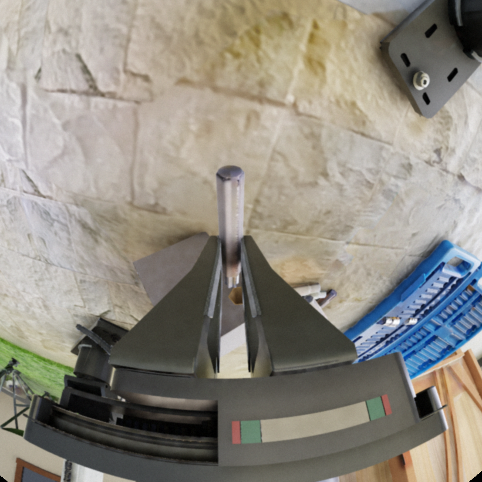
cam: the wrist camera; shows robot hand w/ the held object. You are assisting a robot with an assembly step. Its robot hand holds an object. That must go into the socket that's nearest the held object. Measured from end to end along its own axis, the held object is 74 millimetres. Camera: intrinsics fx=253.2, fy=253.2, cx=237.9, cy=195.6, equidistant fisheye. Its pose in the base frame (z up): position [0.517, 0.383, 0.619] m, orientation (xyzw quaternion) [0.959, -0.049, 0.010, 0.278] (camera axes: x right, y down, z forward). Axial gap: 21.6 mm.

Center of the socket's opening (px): [240, 295]
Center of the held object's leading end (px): [231, 283]
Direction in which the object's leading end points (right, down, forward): [-0.01, 0.80, 0.60]
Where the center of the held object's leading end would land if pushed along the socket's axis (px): [233, 303]
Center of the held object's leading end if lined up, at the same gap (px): [239, 274]

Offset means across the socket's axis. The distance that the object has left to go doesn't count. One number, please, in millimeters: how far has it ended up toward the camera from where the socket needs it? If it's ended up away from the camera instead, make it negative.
+6.0 mm

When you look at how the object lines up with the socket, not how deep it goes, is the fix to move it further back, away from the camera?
Yes

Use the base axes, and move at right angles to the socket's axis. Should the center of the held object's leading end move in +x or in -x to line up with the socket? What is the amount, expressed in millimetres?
+x, 4.6 mm

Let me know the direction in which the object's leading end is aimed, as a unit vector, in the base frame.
[-0.09, -0.99, -0.08]

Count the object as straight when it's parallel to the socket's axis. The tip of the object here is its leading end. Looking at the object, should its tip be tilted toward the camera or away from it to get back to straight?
toward

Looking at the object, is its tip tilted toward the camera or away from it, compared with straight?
away

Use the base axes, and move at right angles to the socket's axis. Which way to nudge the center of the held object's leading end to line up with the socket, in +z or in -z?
-z

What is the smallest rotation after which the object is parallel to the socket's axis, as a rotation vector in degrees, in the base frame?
[-5, 0, 3]
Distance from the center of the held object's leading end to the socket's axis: 7.7 mm
